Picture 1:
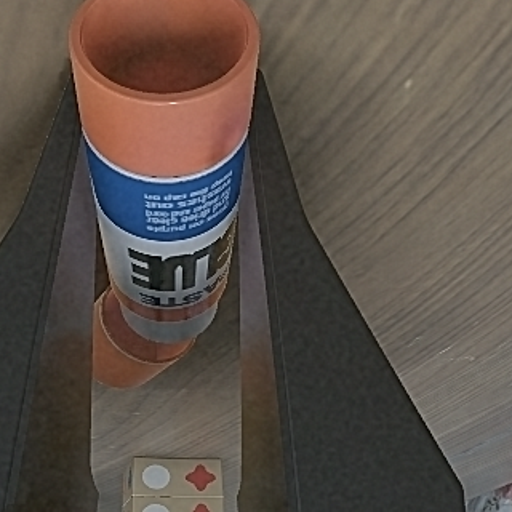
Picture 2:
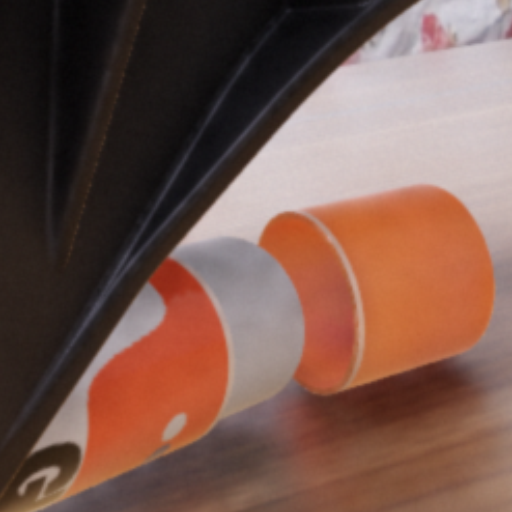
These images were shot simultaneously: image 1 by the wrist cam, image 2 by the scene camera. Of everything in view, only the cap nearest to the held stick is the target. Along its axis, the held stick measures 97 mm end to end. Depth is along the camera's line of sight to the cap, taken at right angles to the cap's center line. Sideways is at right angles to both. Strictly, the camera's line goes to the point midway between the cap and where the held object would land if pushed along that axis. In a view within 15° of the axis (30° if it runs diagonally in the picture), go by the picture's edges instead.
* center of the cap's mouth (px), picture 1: (150, 316)
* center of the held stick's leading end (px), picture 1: (168, 300)
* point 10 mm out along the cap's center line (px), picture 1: (166, 301)
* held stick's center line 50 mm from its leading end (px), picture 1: (167, 202)
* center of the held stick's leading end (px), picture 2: (233, 320)
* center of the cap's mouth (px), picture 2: (302, 304)
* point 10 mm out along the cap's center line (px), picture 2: (243, 319)
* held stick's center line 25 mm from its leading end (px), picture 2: (116, 359)
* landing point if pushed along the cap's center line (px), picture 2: (302, 302)
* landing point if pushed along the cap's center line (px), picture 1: (150, 317)
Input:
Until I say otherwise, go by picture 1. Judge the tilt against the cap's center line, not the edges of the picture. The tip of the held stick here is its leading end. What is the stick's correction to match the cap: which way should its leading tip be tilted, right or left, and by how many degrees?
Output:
Left, 16 degrees
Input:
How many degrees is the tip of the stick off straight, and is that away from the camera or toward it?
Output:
19°, away from the camera
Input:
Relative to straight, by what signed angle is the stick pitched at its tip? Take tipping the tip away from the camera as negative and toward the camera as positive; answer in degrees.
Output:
-19°
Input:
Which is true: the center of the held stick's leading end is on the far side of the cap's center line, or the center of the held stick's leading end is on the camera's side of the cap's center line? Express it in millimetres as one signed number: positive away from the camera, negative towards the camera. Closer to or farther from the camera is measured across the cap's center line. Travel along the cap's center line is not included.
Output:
-0.3
